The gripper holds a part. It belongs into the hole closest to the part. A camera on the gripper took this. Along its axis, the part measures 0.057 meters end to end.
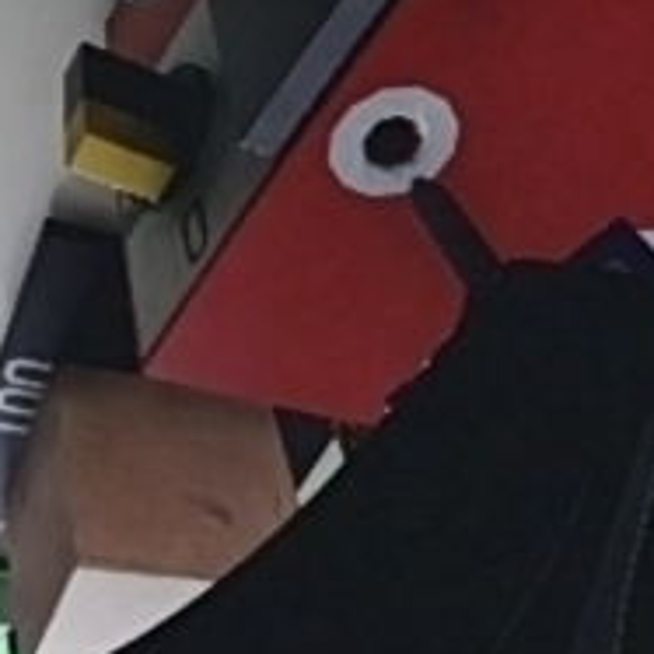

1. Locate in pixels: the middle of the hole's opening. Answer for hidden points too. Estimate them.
(394, 143)

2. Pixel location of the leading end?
(417, 181)

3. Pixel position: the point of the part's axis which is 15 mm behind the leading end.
(460, 243)

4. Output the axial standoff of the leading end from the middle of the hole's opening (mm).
10.3

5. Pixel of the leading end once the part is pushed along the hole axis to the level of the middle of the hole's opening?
(397, 138)

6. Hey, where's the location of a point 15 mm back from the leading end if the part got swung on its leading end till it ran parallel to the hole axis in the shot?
(450, 251)

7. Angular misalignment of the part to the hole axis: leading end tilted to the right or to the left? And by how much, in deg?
6° left
